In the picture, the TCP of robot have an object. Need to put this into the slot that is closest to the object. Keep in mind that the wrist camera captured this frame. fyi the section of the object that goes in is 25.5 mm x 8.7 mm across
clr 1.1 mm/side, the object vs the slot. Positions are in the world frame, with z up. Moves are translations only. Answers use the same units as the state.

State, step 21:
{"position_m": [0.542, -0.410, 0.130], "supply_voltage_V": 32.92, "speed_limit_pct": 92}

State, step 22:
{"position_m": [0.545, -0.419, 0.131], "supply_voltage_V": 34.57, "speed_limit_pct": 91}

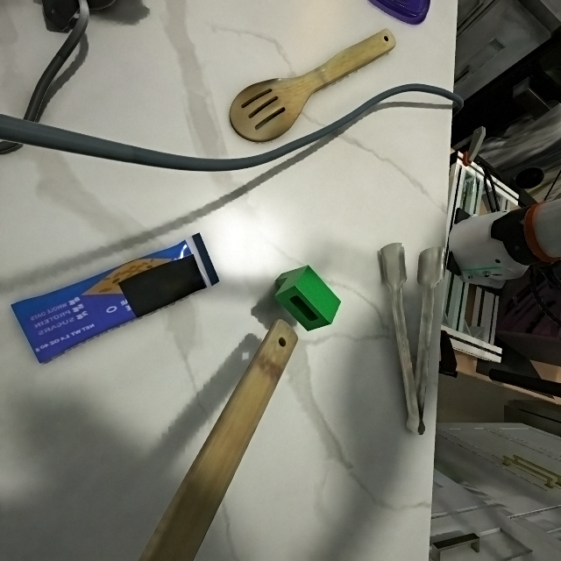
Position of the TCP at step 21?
[0.542, -0.410, 0.130]
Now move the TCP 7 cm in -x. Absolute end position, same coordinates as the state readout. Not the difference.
[0.475, -0.419, 0.131]
